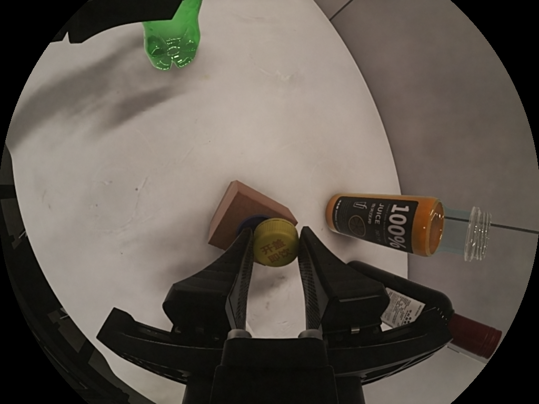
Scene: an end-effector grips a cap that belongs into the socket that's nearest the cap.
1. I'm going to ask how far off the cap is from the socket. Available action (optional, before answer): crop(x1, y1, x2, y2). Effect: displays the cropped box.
crop(210, 180, 340, 310)
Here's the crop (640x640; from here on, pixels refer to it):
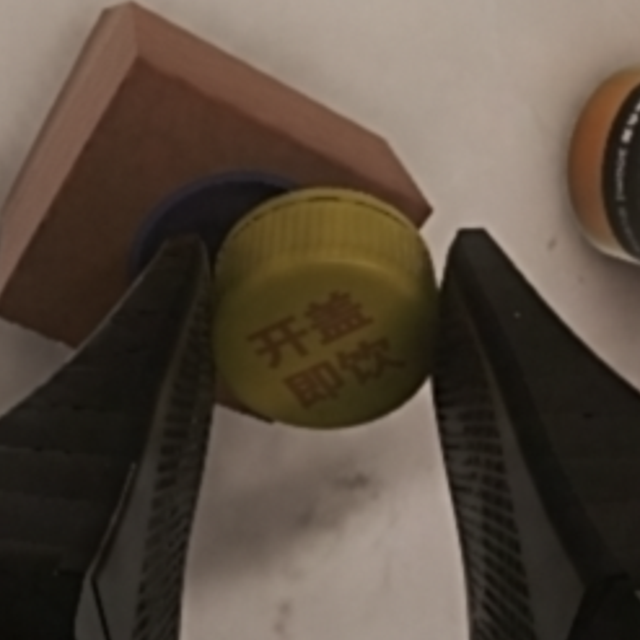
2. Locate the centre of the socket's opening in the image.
[236, 268]
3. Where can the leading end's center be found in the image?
[324, 282]
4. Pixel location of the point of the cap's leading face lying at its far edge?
[348, 363]
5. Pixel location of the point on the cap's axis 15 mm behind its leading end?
[325, 349]
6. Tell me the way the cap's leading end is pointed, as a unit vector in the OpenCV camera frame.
[0.02, -0.41, 0.91]
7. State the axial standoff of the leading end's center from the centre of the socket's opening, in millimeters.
19 mm
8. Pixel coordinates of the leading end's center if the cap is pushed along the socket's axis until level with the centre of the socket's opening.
[297, 217]
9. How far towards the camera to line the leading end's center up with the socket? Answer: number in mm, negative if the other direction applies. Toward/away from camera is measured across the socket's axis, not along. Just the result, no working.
-5
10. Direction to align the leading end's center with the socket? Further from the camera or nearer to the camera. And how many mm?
further, 5 mm
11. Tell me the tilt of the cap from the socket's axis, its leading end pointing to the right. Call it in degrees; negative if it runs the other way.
12.4
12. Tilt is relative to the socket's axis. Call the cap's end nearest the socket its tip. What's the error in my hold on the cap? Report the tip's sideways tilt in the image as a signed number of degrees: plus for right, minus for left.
12.4°
